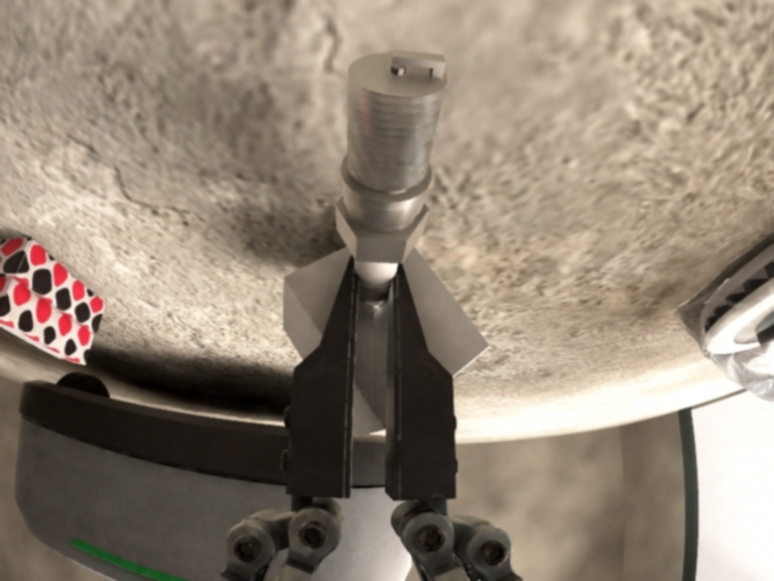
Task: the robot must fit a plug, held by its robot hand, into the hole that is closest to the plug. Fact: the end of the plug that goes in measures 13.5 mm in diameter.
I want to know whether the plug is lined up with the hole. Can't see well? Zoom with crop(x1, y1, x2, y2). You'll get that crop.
crop(260, 160, 490, 390)
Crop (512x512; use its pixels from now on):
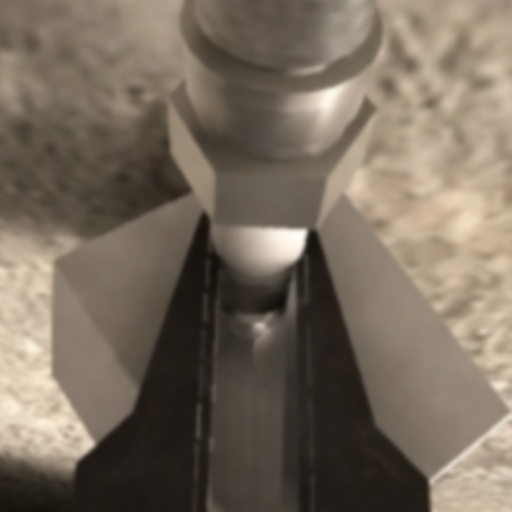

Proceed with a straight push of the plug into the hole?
Not yet. Swing the plug's back end 11° to the right, pivoting on its leading end. Shift the plug 8.7 mm to the right and 3.5 mm toward the bottom of the picture. Then guide it straight in.

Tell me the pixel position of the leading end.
(249, 320)

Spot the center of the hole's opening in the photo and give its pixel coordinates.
(305, 358)

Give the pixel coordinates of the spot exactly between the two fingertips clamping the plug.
(257, 208)

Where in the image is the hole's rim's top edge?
(304, 309)

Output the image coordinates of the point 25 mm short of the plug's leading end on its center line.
(260, 219)

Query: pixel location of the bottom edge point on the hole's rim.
(305, 410)

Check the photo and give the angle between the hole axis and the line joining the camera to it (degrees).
27

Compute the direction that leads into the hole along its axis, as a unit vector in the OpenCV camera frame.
[-0.27, 0.43, 0.86]

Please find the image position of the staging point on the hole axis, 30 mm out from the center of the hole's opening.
(387, 258)

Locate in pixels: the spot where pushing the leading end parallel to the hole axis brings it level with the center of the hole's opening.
(244, 329)
